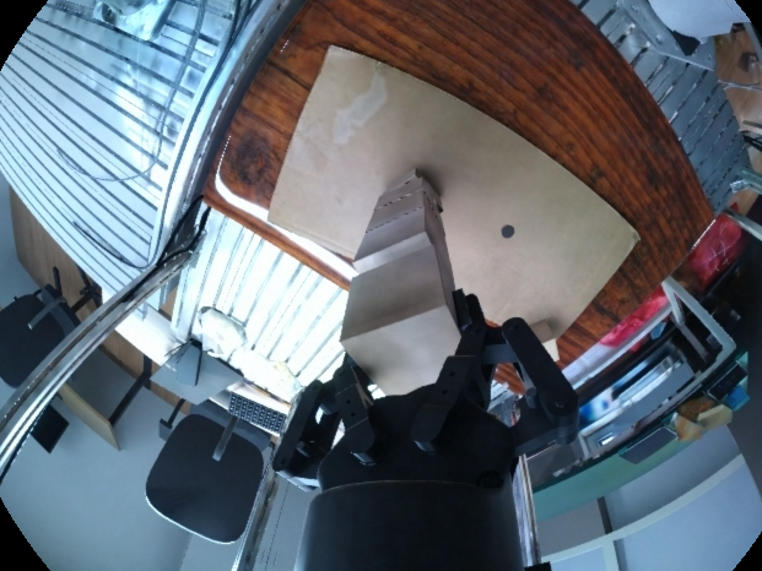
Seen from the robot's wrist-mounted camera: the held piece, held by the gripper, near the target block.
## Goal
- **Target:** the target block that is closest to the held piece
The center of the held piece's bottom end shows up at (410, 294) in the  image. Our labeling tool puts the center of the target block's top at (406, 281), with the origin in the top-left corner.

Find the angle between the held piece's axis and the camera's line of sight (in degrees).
38

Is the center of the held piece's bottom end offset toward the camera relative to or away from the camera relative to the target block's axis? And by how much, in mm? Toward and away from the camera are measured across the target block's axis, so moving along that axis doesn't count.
0 mm

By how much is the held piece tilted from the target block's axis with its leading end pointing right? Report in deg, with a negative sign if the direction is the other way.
-4

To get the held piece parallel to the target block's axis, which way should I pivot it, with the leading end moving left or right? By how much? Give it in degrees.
4 degrees right

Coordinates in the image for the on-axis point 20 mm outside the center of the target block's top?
(404, 296)

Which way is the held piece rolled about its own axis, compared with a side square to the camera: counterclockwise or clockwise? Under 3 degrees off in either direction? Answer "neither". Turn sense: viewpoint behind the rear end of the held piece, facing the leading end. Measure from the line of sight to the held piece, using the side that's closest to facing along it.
counterclockwise

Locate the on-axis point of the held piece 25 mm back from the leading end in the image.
(412, 319)

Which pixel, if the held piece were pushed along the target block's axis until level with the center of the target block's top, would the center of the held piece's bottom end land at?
(411, 281)

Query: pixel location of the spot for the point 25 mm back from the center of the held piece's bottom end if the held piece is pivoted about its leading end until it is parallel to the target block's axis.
(409, 316)

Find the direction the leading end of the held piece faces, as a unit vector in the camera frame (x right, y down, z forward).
[0.01, -0.58, 0.81]

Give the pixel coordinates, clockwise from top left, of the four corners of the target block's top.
(351, 262), (426, 230), (458, 299), (389, 323)

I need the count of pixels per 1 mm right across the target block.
1.4

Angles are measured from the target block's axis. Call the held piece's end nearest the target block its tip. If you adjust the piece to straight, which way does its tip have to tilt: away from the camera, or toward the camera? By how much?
Away from the camera, 4 degrees

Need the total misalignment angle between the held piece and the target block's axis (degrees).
6
